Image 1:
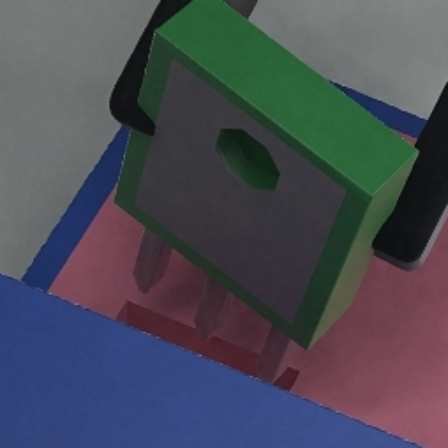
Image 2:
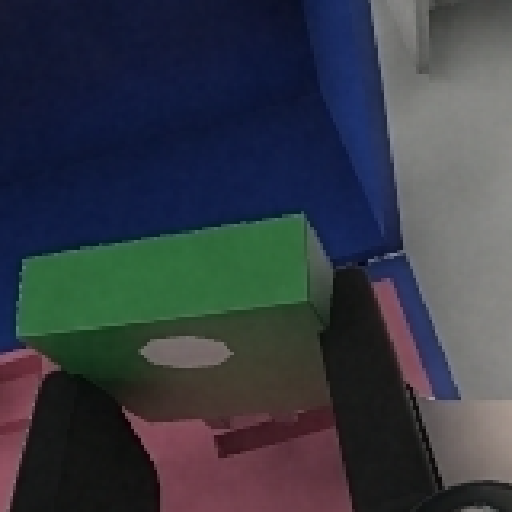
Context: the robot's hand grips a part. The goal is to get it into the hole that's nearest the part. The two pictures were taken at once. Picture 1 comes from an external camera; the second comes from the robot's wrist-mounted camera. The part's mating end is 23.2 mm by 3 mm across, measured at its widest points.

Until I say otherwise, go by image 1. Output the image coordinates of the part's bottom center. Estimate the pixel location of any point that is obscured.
(204, 336)
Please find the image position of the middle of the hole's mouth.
(206, 347)
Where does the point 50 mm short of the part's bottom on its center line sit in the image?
(281, 111)
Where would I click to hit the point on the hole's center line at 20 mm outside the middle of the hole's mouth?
(207, 268)
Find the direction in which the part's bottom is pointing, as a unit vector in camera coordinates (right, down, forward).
[-0.36, 0.52, 0.77]
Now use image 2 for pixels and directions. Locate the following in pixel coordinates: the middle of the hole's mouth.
(293, 426)
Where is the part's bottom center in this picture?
(292, 419)
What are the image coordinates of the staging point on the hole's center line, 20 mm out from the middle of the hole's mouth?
(273, 373)
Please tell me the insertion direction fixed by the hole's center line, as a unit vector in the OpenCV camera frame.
[0.17, 0.56, 0.81]
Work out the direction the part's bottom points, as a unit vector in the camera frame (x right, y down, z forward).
[0.28, 0.45, 0.85]
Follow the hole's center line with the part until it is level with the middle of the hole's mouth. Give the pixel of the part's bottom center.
(295, 425)
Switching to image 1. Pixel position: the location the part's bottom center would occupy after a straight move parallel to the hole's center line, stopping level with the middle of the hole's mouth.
(204, 346)
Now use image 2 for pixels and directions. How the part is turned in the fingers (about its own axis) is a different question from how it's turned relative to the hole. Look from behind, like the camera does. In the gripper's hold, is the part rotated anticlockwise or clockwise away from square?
It's rotated clockwise by 13 degrees.
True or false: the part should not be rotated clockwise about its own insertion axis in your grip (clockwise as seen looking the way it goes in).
True
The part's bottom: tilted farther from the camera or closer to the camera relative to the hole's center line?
farther
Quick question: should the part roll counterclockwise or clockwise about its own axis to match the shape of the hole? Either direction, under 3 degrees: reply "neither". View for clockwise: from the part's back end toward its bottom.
counterclockwise
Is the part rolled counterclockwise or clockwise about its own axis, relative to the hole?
clockwise
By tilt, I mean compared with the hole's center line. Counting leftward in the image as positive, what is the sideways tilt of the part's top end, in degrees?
8°
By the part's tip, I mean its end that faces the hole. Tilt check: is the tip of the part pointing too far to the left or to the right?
right
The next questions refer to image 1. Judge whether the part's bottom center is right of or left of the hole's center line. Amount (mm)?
left, 0.3 mm
